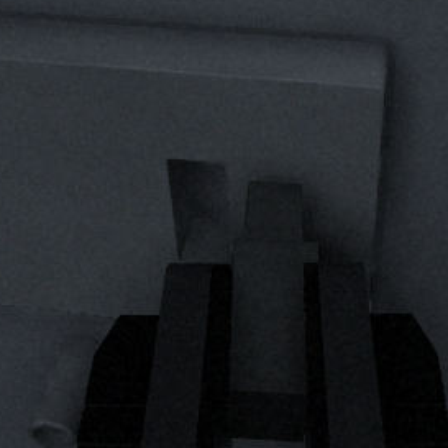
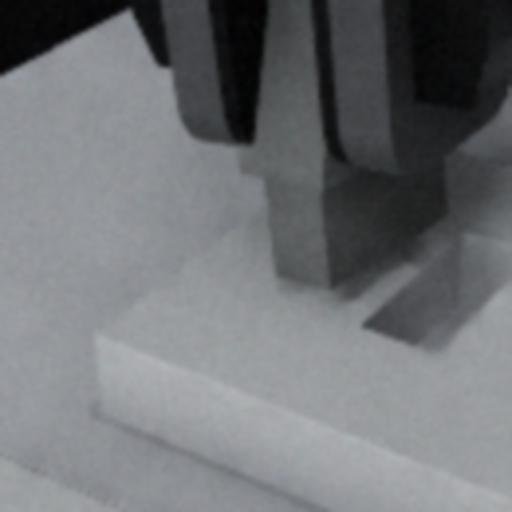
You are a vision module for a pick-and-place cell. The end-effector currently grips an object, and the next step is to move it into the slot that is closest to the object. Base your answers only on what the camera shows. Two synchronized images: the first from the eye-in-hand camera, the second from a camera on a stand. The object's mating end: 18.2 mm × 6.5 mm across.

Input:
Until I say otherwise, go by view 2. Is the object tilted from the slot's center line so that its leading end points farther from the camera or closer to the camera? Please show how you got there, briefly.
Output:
If it were straight, the object would be seen about 59° from end-on
It's seen about 65° from end-on
Its back end leans 65 - 59 = 6° farther from the camera, so its leading end points closer to the camera
=> Closer

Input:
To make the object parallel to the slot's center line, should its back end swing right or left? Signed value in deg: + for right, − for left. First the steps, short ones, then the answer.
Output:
Leading end at (363, 244)
10 mm back along its center line: (355, 143)
If it were straight, that would be at (367, 147)
The difference has a component of 12.3 px left
At about 11.13 px/mm, that's 12.3 / 11.13 = 1.1 mm
Its back end leans asin(1.1 / 10) = 6° that way, so its leading end points right
=> 6

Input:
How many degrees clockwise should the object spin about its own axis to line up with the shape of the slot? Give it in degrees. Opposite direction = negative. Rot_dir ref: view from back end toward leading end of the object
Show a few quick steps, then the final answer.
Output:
Across its leading end, its midline runs from (336, 237) to (391, 251)
Matched to the slot, that would run from (334, 238) to (393, 250)
So it's rolled about 7° clockwise
=> -7

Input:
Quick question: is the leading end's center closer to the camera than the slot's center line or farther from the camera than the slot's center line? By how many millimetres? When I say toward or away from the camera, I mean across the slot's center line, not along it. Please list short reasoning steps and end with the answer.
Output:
View 2: leading end at (363, 244), slot at (450, 288)
View 1: leading end at (268, 231), slot at (201, 216)
Let g be the gap along the axis, d the offset away from view 2's camera, and s the offset to the right in view 2
s ≈ -8.2 mm
In view 2 it looks 3.5 mm out along the axis: 0.84 g + 0.53 d + 0.02 s = 3.5
In view 1 it looks 8.9 mm across the axis (right is positive): 0.68 d - 0.73 s = 8.9
Solving: g = 1.7 mm, d = 4.3 mm
=> 4.3 mm farther

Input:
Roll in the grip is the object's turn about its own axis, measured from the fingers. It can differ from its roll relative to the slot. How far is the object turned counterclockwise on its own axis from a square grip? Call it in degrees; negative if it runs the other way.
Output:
-6

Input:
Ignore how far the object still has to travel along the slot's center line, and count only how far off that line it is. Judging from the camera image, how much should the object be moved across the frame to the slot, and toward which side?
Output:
8.2 mm toward the right

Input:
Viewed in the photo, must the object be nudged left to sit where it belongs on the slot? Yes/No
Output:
No

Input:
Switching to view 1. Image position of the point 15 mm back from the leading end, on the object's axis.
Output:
(267, 331)

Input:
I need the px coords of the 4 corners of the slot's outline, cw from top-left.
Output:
(165, 159), (225, 164), (233, 268), (178, 262)

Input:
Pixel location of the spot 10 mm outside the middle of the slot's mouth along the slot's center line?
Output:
(183, 275)

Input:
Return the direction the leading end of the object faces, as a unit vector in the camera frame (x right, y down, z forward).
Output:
[0.01, -0.62, 0.79]

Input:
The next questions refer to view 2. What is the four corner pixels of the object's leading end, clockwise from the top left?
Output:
(274, 275), (394, 201), (448, 215), (329, 291)

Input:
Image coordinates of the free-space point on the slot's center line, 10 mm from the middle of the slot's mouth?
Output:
(457, 191)

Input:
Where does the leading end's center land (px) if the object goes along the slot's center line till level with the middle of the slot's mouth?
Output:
(363, 259)

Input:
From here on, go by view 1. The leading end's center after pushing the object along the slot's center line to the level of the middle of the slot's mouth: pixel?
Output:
(270, 222)

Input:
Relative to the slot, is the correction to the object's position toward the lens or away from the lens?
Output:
Away from the lens

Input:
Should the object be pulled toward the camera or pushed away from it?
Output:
pushed
